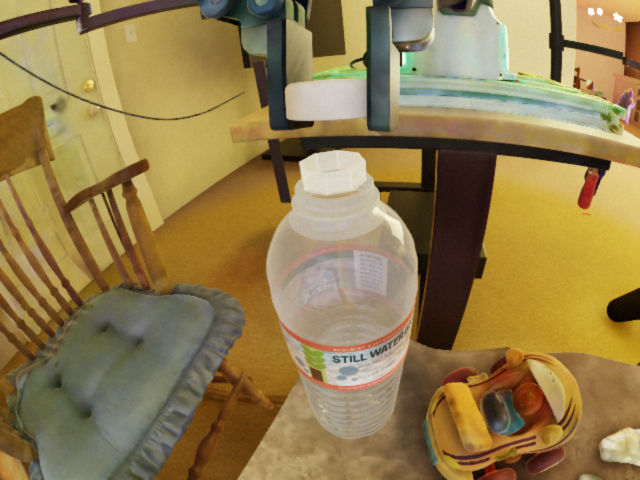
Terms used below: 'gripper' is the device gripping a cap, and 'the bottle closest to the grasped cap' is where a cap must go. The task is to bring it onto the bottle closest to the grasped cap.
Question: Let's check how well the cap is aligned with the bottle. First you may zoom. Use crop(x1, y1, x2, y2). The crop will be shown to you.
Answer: crop(290, 80, 440, 230)
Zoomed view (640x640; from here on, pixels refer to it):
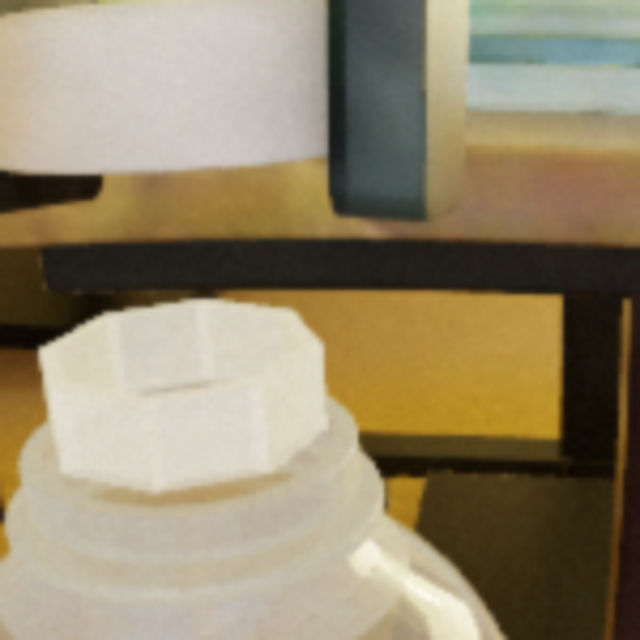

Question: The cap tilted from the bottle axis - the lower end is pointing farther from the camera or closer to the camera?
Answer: Closer

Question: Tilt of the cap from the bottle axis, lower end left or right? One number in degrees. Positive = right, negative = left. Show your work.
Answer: Lower end at (177, 146)
10 mm back along its center line: (168, 14)
If it were straight, that would be at (162, 15)
The difference has a component of 6.1 px right
At about 13.94 px/mm, that's 6.1 / 13.94 = 0.4 mm
Its back end leans asin(0.4 / 10) = 2° that way, so its lower end points left
So: -2

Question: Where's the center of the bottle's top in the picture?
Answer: (177, 345)

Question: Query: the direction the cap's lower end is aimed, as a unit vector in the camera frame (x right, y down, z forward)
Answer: [0.07, 0.86, 0.51]

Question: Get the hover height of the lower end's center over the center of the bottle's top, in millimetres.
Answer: 16.2 mm

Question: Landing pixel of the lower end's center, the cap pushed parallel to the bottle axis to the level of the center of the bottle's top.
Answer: (198, 346)
